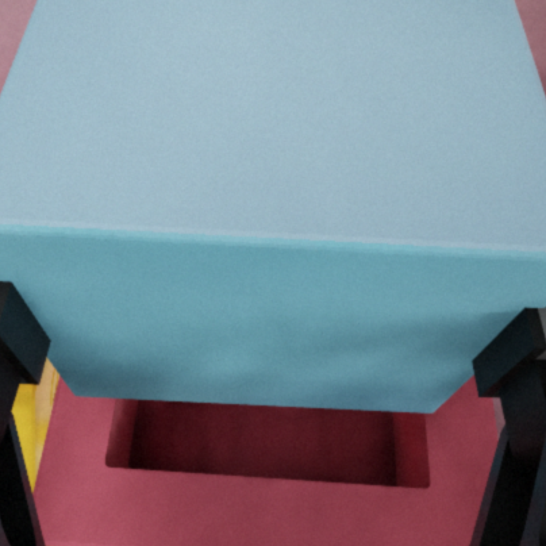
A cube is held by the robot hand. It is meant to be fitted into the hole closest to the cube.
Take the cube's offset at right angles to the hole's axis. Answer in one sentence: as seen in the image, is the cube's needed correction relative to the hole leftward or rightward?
Its needed correction is rightward.
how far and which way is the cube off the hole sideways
5.6 mm left
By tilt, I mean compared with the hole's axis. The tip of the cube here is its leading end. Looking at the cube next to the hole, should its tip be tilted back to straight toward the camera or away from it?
Its tip should be tilted back away from the camera.
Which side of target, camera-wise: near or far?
Far.
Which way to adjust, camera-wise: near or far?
Near.
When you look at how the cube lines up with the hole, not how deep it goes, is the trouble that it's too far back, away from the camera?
Yes
